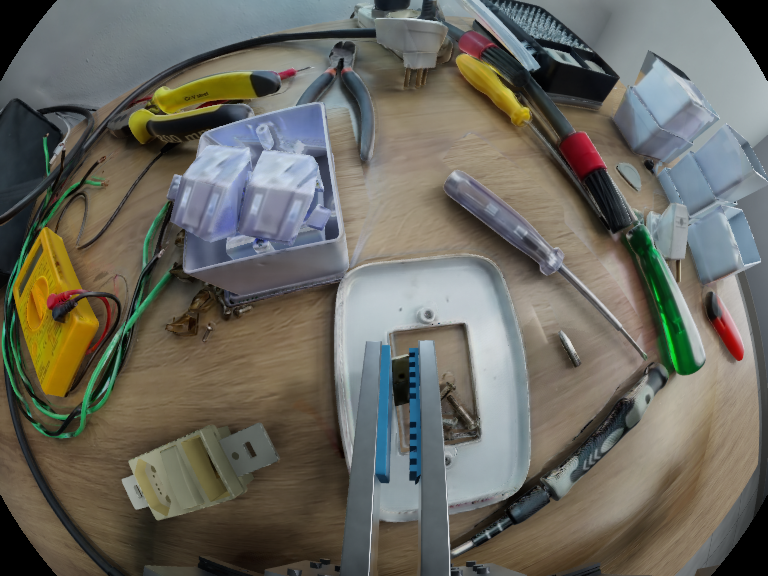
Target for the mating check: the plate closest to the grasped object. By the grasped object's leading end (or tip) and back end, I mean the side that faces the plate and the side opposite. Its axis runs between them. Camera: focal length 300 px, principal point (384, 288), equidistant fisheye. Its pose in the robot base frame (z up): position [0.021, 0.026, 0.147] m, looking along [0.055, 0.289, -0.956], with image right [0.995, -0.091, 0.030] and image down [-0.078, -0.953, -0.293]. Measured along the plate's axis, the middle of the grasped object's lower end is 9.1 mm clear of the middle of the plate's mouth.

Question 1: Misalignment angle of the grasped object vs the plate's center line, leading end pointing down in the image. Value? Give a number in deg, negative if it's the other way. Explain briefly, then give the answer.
Leading end at (400, 378)
10 mm back along its center line: (402, 382)
If it were straight, that would be at (403, 378)
The difference has a component of 4.0 px down in the image
At about 2.51 px/mm, that's 4.0 / 2.51 = 1.6 mm
Its back end leans asin(1.6 / 10) = 9° that way, so its leading end points up in the image
Answer: -9
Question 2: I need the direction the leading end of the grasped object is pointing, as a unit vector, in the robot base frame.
[0.03, 0.16, -0.99]
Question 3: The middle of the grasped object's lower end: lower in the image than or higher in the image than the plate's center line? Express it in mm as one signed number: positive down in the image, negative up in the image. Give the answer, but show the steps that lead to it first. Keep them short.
Leading end at (400, 378), plate at (438, 387)
Gap along the axis ≈ 9.1 mm
Pushed straight in, it lands at (399, 378)
Its miss has a component of 10.2 px up in the image
Scale that way ≈ 2.15 px/mm
Offset = 10.2 / 2.15 = 4.7 mm
Answer: -4.7
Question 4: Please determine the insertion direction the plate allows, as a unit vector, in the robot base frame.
[0.00, 0.00, -1.00]
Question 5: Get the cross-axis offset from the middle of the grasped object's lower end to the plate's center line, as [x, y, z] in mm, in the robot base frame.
[17.6, -6.3, 0.0]
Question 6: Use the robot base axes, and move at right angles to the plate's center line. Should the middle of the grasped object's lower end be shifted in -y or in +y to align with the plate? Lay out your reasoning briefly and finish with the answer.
Move right ≈ 18.1 mm, along [1.00, -0.09, 0.00]
Move down in the image ≈ 4.7 mm, along [-0.09, -1.00, 0.00]
y: 18.1 × -0.09 + 4.7 × -1.0 = -6.3 mm
Answer: -y
